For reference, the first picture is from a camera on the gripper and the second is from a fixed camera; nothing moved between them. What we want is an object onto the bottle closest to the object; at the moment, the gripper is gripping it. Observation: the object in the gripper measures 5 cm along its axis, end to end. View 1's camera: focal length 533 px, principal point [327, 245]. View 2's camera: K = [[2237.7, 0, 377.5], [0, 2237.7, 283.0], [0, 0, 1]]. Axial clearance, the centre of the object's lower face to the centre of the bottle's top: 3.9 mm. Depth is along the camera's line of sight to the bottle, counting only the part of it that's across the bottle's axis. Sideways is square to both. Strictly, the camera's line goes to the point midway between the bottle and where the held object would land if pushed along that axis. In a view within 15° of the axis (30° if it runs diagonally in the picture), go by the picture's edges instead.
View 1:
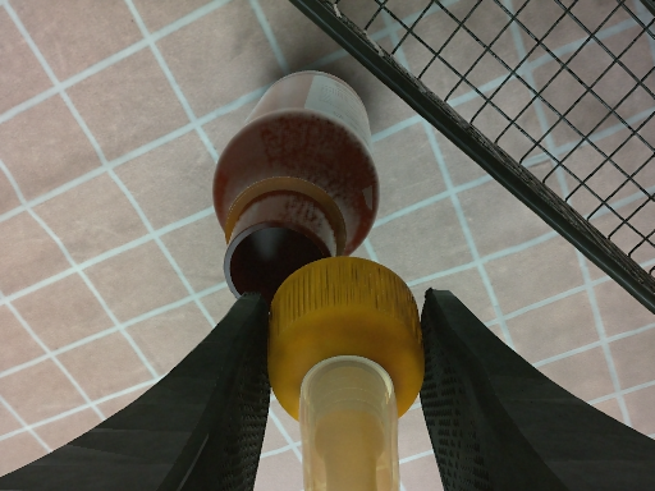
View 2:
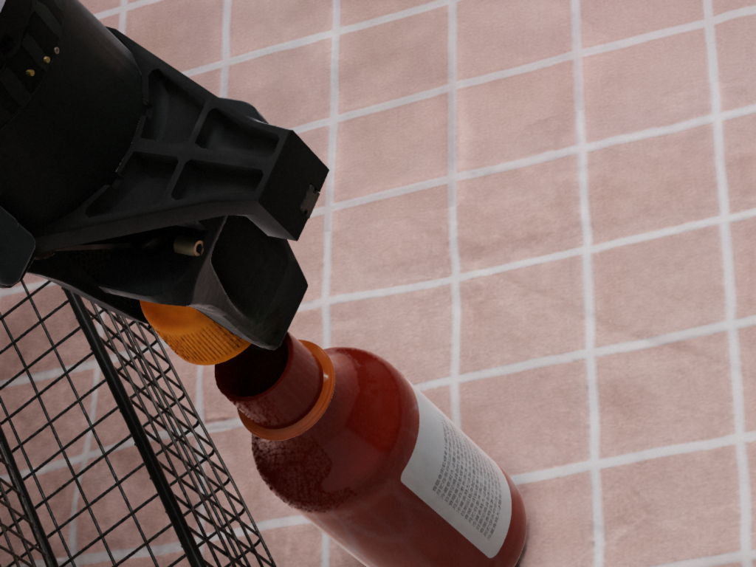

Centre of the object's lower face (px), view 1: [343, 320]
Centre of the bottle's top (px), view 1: [278, 272]
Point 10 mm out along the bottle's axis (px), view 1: [273, 295]
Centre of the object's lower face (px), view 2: [219, 312]
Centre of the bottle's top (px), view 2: [253, 360]
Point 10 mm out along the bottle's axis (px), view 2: [235, 345]
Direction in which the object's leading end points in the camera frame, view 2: [0.43, 0.47, 0.77]
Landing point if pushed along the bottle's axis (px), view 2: [226, 319]
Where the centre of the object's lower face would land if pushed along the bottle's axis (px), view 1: [343, 310]
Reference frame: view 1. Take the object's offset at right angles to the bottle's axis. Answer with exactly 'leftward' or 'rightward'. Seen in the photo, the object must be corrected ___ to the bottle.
leftward
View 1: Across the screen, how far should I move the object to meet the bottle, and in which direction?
15 mm to the left
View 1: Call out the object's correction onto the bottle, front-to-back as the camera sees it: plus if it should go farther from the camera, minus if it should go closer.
-8 mm
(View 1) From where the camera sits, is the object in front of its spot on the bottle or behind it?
behind
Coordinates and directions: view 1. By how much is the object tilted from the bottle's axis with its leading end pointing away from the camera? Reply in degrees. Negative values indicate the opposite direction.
-1
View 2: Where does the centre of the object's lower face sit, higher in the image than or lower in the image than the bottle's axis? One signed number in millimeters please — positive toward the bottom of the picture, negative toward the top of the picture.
-4
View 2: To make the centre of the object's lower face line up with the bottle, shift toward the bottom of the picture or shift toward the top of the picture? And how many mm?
Down, 4 mm
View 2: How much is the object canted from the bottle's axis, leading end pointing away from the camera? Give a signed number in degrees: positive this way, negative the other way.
-1
